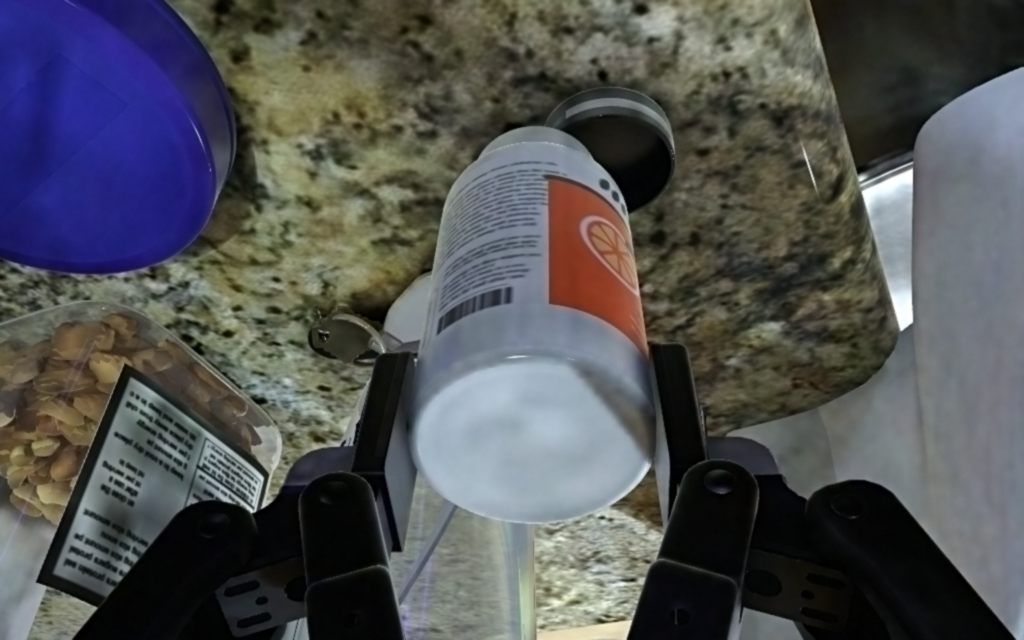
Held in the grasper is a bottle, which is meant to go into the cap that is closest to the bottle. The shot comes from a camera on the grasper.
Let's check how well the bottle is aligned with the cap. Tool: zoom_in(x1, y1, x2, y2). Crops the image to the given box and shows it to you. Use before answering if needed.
zoom_in(330, 50, 910, 630)
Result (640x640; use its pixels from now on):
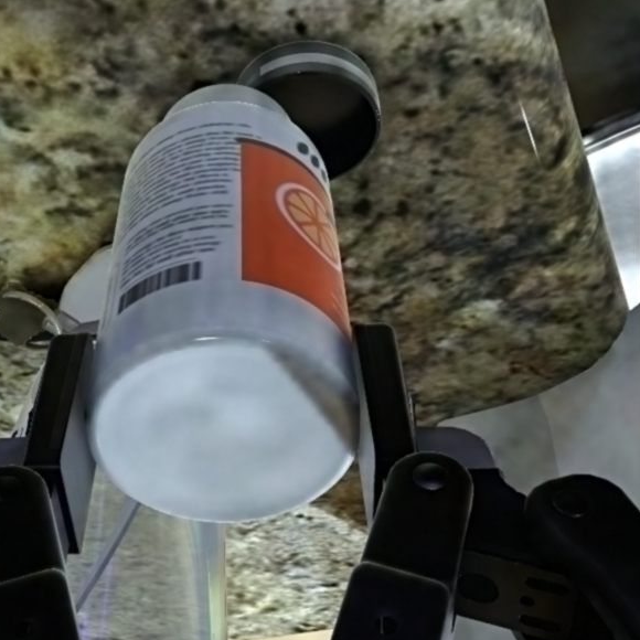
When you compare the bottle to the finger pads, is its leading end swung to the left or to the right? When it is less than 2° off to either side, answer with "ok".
ok
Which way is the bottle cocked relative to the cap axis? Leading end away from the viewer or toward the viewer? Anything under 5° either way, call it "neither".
away
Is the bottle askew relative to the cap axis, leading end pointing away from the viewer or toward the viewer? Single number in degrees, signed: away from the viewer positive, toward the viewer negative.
+12
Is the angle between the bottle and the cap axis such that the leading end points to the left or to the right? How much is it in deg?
left, 1°
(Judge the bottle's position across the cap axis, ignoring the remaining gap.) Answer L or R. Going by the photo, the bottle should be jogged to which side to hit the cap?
R
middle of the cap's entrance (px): [305, 131]
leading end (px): [226, 148]
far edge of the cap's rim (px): [304, 182]
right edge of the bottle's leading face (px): [296, 145]
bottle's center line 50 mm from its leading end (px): [225, 261]
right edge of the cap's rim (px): [376, 130]
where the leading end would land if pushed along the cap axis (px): [227, 131]
